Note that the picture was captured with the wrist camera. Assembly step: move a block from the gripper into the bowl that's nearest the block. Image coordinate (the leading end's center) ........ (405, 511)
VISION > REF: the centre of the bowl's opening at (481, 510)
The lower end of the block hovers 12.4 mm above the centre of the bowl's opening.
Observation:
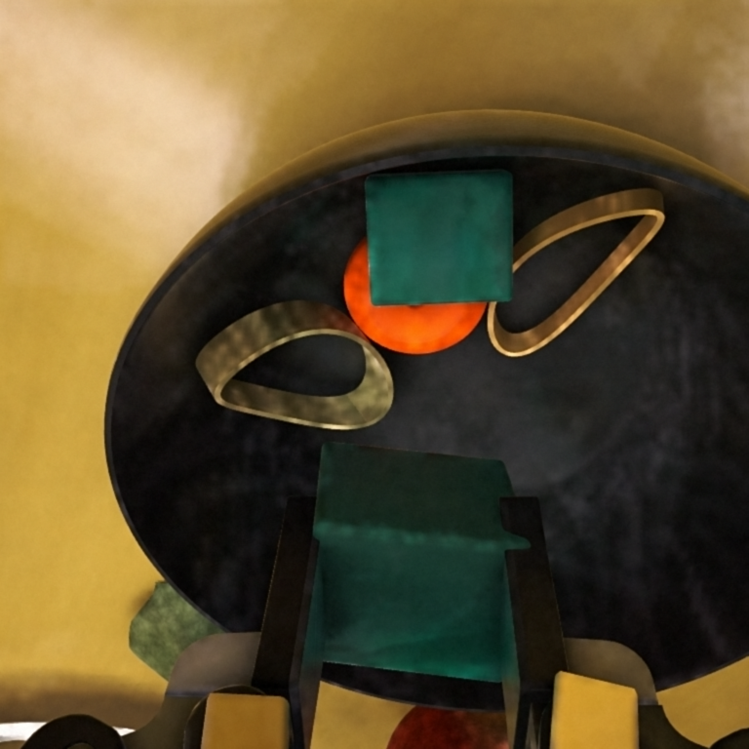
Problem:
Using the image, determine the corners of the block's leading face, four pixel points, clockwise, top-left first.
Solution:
(319, 437), (506, 457), (485, 580), (314, 560)
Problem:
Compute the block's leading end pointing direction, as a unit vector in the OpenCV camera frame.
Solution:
[0.09, -0.42, 0.90]
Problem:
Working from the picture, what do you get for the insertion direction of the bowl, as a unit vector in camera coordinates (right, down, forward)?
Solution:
[0.08, -0.62, 0.78]
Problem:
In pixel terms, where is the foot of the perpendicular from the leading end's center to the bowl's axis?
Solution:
(482, 554)
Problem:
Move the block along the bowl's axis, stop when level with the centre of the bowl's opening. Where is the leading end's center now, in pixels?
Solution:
(408, 468)
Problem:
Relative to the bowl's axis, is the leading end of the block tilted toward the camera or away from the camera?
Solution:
Away
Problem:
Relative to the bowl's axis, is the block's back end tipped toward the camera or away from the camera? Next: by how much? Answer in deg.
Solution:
Toward, 13°
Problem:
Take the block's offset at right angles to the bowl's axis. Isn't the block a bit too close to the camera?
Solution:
Yes
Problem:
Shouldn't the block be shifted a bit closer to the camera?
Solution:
No
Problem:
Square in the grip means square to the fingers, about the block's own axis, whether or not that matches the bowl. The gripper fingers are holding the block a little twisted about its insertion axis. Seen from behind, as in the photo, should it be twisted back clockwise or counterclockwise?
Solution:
Counterclockwise
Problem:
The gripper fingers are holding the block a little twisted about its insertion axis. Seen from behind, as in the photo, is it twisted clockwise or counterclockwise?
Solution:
Clockwise
